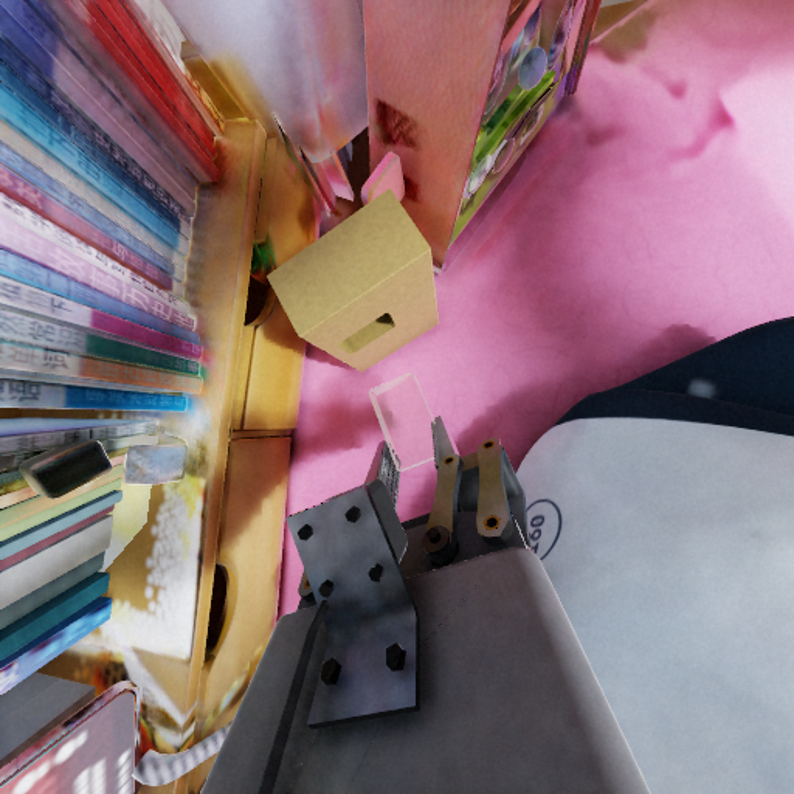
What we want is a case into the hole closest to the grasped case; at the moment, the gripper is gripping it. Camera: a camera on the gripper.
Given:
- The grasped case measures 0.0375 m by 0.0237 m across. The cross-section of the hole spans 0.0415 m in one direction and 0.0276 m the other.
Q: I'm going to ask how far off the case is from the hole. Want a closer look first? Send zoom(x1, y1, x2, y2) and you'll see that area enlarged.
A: zoom(250, 270, 490, 510)
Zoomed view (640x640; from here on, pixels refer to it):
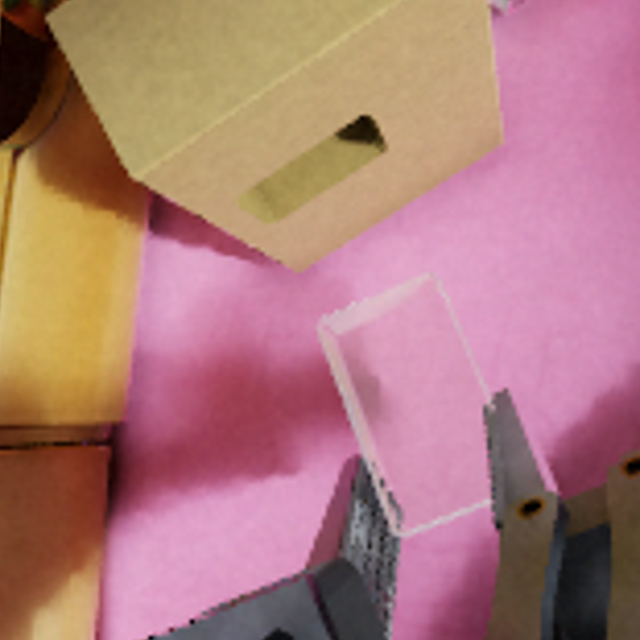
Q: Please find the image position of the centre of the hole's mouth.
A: (315, 173)
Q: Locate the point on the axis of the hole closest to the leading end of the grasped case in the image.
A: (378, 280)
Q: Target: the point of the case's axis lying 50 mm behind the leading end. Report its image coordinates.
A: (445, 466)
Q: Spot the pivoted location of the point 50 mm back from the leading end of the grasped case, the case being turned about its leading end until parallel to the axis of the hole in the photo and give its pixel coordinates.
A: (469, 455)
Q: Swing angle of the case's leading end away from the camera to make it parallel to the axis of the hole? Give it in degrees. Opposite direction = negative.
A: -6
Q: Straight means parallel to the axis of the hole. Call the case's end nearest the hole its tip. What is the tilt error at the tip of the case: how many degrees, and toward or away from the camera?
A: 6° away from the camera
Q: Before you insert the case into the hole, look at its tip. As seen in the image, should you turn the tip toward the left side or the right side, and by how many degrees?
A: The left side, 8 degrees
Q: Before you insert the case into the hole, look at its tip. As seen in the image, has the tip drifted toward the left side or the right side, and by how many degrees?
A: The right side, 8 degrees
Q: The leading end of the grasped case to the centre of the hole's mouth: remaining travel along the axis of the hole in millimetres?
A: 33.9 mm
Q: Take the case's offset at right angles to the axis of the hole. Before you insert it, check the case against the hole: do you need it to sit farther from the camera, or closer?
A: Closer
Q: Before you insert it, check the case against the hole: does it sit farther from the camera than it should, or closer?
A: Farther
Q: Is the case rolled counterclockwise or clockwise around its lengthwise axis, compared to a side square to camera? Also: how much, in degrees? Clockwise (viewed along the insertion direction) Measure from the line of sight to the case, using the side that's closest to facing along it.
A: Counterclockwise, 5 deg
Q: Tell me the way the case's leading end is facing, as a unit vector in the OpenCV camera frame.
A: [-0.36, -0.89, 0.27]
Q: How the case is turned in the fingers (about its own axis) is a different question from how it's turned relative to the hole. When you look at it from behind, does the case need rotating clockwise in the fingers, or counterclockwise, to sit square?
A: counterclockwise
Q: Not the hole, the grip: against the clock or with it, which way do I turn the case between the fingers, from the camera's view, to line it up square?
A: against
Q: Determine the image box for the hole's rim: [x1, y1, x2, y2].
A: [230, 109, 390, 227]
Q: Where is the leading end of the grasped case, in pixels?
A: (379, 302)
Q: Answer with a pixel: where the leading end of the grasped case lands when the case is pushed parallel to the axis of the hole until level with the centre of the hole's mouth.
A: (322, 205)
